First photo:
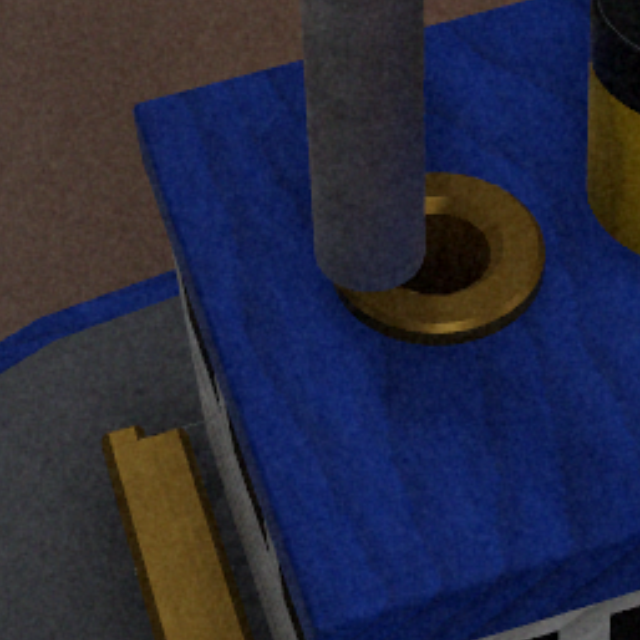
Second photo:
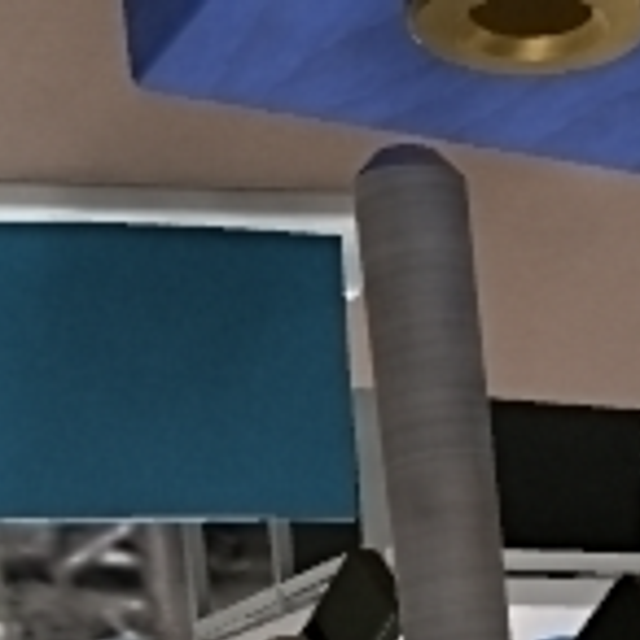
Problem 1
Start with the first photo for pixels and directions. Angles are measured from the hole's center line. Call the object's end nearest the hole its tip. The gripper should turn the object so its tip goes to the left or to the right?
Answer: So the tip goes to the right.
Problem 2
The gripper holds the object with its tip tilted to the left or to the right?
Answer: The tip is tilted to the left.
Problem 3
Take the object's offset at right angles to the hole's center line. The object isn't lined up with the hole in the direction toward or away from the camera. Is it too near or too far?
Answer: Too near
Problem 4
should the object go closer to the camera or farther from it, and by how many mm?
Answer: farther from the camera, 8.1 mm
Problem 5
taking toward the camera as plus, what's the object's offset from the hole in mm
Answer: +8.1 mm
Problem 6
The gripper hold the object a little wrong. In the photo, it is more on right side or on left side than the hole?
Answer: Left side
